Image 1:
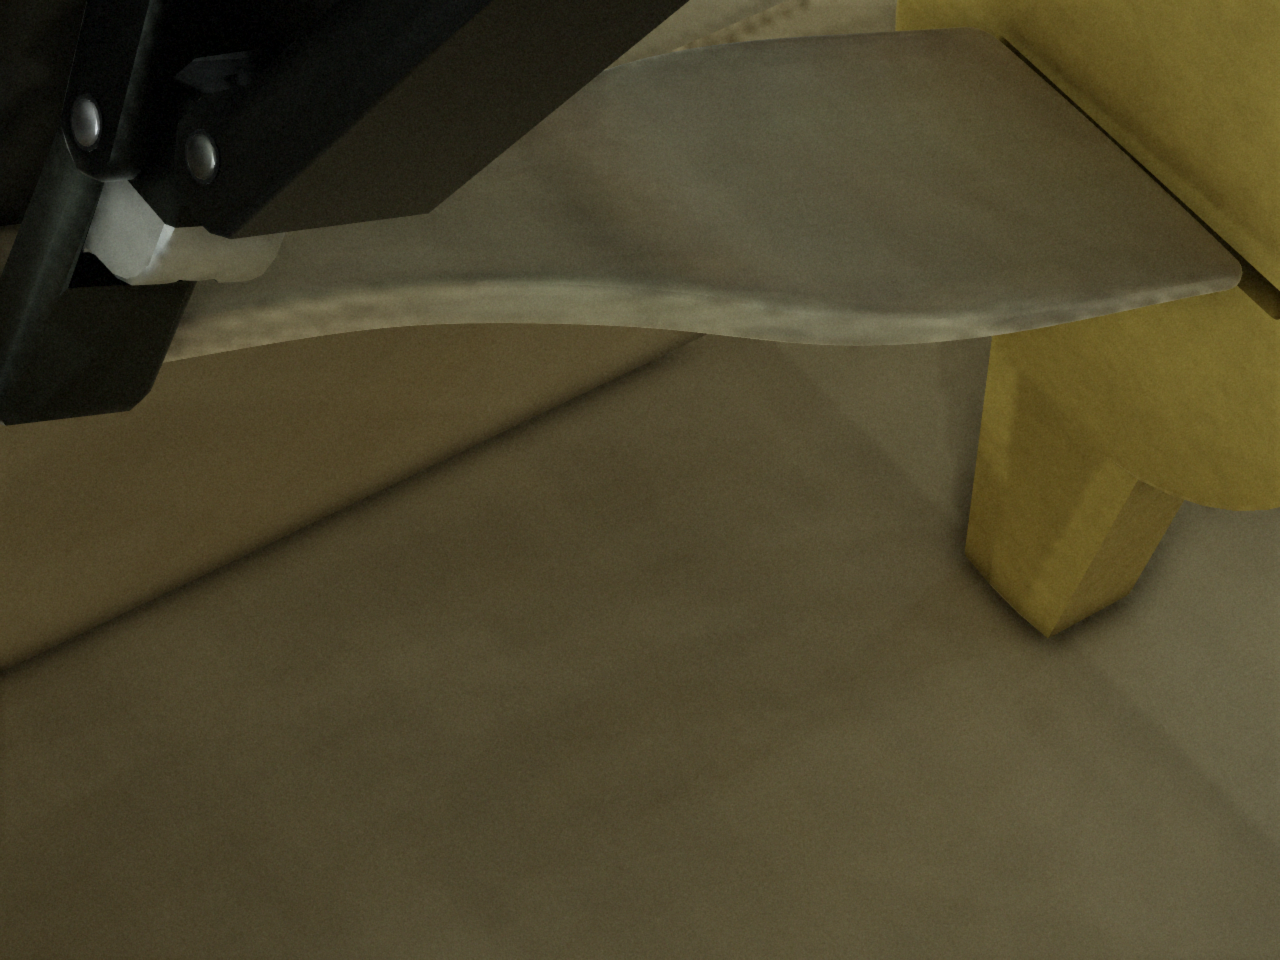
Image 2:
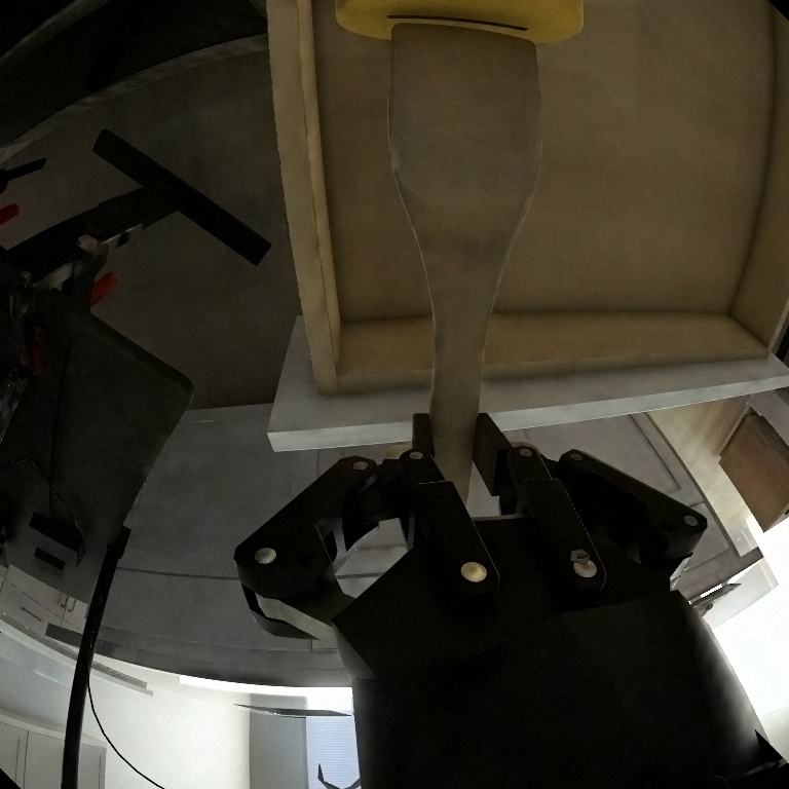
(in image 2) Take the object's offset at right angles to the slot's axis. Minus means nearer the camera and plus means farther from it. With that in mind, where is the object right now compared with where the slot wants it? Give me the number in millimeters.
-7.3 mm
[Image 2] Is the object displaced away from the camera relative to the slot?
No
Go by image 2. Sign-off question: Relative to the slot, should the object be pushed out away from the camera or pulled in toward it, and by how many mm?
Out away from the camera, 7.3 mm
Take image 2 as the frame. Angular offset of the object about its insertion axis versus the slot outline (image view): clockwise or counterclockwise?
counterclockwise
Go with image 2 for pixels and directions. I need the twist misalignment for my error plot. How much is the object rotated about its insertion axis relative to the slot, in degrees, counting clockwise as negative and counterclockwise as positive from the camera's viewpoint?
3°
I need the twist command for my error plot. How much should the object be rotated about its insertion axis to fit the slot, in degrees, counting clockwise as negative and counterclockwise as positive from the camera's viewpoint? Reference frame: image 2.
-3°
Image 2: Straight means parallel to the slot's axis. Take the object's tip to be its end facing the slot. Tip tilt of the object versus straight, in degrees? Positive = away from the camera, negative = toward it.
+16°
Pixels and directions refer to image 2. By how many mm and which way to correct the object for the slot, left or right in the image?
2.4 mm left
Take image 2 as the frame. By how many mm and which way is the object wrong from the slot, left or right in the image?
2.4 mm right
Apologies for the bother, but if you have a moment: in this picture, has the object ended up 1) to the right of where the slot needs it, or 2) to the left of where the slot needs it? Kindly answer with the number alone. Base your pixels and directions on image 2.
1
